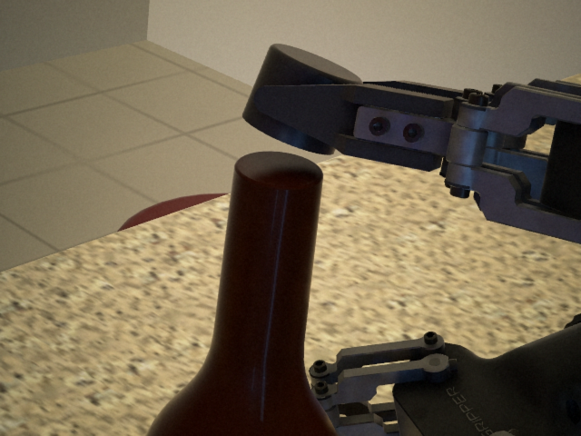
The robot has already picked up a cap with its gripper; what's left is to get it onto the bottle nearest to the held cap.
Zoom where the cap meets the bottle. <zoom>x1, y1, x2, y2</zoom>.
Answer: <zoom>190, 80, 400, 290</zoom>
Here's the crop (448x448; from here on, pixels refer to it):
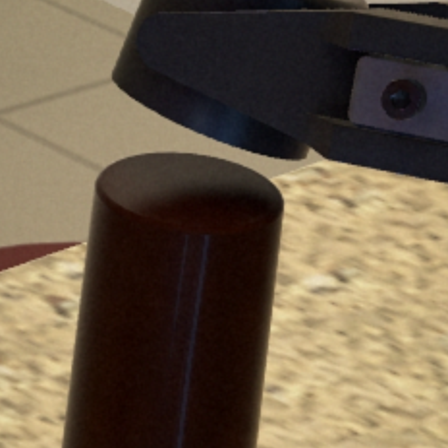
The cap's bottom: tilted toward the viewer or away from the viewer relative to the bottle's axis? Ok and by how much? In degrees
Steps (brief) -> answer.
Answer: If it were straight, the cap would be seen about 68° from end-on
It's seen about 79° from end-on
Its top leans 79 - 68 = 11° away from the viewer, so its bottom points toward the viewer
Answer: toward, 11°
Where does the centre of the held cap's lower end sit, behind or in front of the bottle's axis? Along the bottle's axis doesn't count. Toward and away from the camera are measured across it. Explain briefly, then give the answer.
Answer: Bottom at [209, 114], bottle at [190, 188]
Gap along the axis ≈ 10.4 mm
Pushed straight on, it lands at [201, 179]
Its miss has a component of 10.4 px away from the viewer
Scale that way ≈ 2.75 px/mm
Offset = 10.4 / 2.75 = 3.8 mm
Answer: behind
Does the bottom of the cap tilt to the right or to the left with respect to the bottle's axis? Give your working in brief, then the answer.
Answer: Bottom at [209, 114]
10 mm back along its center line: [235, 51]
If it were straight, that would be at [217, 50]
The difference has a component of 18.2 px to the right
At about 6.91 px/mm, that's 18.2 / 6.91 = 2.6 mm
Its top leans asin(2.6 / 10) = 15° that way, so its bottom points to the left
Answer: left
